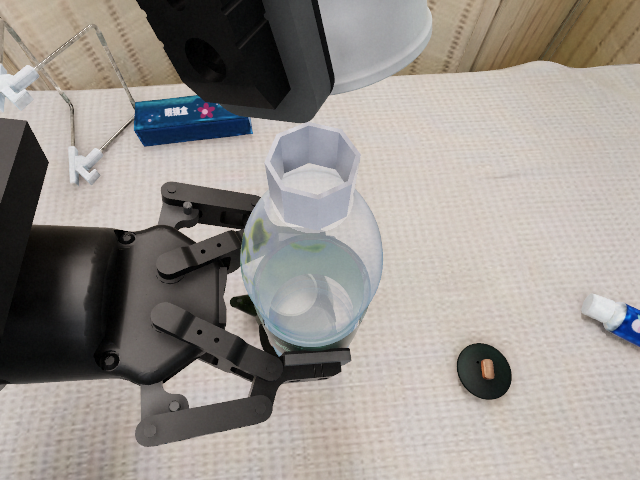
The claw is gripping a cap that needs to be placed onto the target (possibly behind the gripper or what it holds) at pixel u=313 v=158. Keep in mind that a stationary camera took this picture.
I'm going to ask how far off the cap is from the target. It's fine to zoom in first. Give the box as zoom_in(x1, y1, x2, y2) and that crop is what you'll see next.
zoom_in(180, 0, 520, 340)
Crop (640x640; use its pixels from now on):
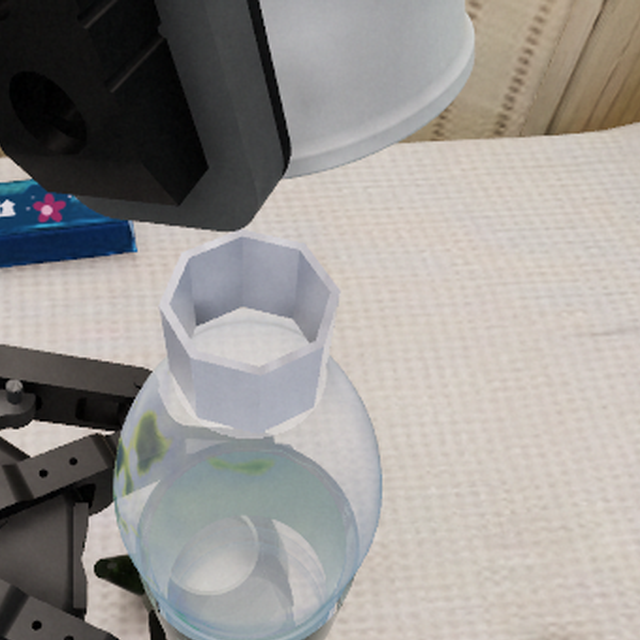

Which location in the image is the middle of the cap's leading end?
(302, 84)

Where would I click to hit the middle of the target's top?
(250, 297)

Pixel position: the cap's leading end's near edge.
(294, 180)

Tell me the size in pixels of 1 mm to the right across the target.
6.7

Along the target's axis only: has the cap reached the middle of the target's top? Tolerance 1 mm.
No

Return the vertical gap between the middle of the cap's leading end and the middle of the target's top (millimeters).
36.4

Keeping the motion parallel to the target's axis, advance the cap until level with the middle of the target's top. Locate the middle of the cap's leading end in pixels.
(286, 306)

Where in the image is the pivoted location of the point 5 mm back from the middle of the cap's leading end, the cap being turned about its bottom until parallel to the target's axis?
(305, 38)

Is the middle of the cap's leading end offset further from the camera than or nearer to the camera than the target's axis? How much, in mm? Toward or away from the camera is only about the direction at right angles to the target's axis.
1.4 mm nearer

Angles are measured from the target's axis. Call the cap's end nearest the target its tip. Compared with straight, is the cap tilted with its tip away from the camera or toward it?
It's tilted with its tip toward the camera.

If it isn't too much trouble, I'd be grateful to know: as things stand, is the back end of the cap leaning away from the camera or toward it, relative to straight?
Away

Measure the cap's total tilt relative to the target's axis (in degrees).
18
